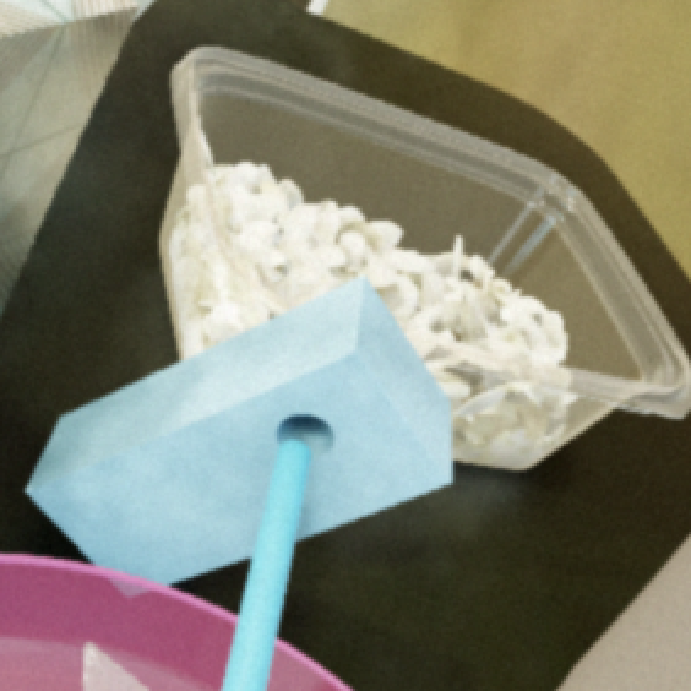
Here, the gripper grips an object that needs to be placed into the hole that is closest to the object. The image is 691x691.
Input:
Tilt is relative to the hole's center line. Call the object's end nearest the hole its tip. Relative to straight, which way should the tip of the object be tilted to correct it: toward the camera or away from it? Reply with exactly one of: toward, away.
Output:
away
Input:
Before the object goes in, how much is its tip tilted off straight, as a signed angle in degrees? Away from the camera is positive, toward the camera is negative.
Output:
-3°
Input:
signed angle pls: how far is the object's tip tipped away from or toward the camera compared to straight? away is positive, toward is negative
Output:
-3°
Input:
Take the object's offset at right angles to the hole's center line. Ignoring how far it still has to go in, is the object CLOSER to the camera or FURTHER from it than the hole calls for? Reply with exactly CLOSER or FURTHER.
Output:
FURTHER
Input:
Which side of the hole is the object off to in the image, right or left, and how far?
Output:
Left, 2 mm
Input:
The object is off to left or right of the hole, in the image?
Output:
Left
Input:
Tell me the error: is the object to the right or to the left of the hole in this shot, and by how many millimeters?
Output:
To the left, 2 millimeters
